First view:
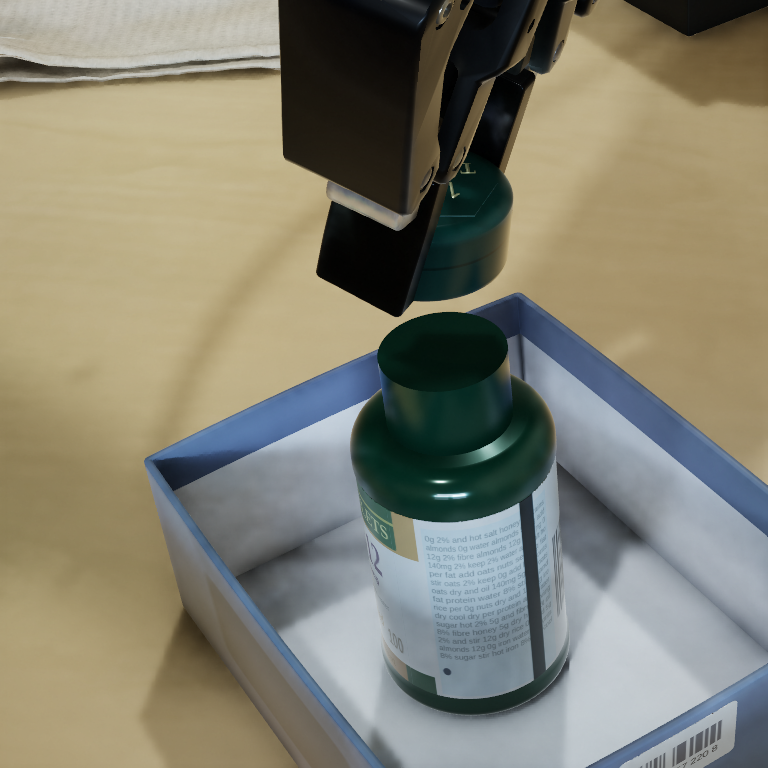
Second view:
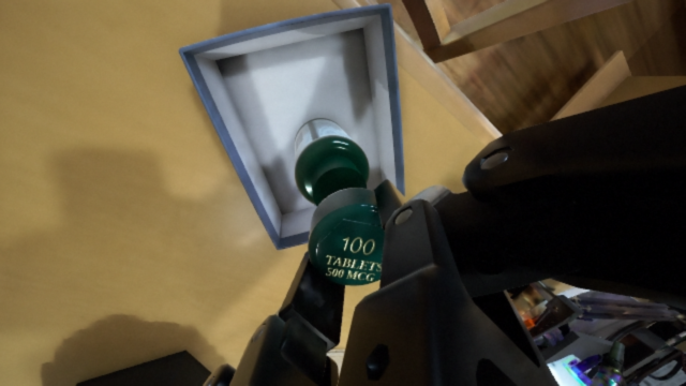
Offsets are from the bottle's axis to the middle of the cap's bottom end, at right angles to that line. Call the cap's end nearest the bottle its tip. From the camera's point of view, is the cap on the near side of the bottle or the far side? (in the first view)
The far side.

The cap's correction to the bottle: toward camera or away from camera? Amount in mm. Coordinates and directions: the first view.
Toward camera, 3.4 mm.

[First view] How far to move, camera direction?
3.4 mm toward the camera.

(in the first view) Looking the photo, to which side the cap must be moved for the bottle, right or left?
Right

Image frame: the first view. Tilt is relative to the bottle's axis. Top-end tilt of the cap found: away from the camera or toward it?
The top end is tilted 2° toward the camera.

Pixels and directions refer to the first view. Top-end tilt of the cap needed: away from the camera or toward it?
The top end needs tilting 2° away from the camera.

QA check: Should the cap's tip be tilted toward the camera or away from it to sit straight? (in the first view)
The tip should be tilted 2° toward the camera.

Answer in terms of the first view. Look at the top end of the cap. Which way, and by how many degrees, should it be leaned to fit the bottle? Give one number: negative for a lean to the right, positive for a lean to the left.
+8°
